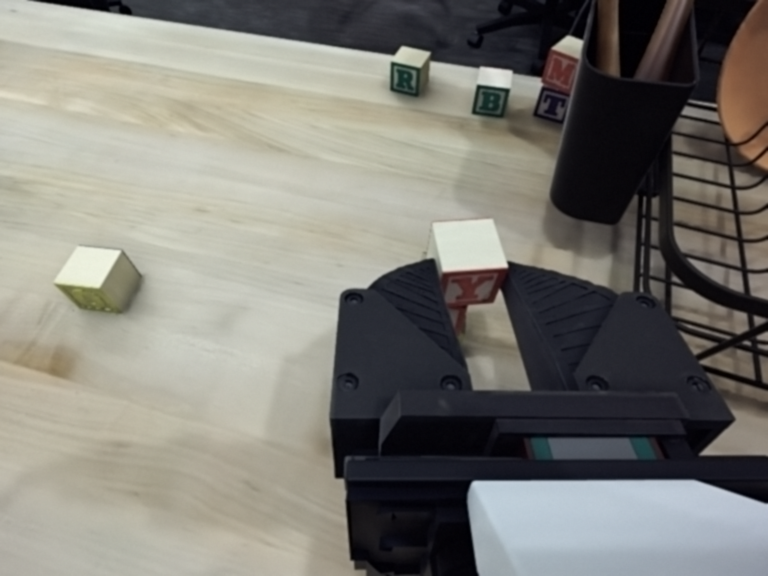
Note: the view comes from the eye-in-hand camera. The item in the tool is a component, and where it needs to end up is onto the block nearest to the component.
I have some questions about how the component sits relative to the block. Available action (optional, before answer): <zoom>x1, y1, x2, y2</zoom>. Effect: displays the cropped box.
<zoom>390, 210, 560, 380</zoom>
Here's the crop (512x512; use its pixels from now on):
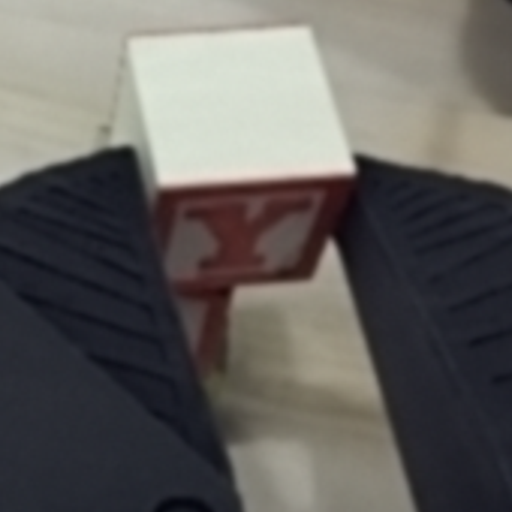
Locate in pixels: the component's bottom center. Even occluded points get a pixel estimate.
(206, 212)
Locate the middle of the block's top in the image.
(162, 207)
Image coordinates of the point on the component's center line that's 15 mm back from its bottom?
(221, 158)
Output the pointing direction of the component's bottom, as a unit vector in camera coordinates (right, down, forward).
[-0.02, 0.56, 0.83]
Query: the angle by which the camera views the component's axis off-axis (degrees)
36
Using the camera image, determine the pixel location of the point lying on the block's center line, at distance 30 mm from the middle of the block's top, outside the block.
(185, 92)
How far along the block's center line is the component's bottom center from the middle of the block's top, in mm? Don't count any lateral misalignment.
4.2 mm
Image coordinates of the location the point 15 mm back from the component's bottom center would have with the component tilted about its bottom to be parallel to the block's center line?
(219, 157)
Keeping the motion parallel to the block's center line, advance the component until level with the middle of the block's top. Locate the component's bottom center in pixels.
(202, 226)
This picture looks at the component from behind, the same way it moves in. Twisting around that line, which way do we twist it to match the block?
Clockwise.
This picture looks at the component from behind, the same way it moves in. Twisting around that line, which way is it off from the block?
Counterclockwise.
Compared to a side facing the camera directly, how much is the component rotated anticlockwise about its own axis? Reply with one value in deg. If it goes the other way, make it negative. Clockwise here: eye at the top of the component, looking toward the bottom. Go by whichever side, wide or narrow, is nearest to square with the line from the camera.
+24
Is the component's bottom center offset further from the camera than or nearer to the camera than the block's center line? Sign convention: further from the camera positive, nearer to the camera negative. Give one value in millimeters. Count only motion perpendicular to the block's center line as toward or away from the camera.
-2.3
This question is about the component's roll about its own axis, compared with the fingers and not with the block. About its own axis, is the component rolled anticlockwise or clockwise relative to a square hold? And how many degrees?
5° anticlockwise
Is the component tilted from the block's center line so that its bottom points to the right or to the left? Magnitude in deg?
1° left
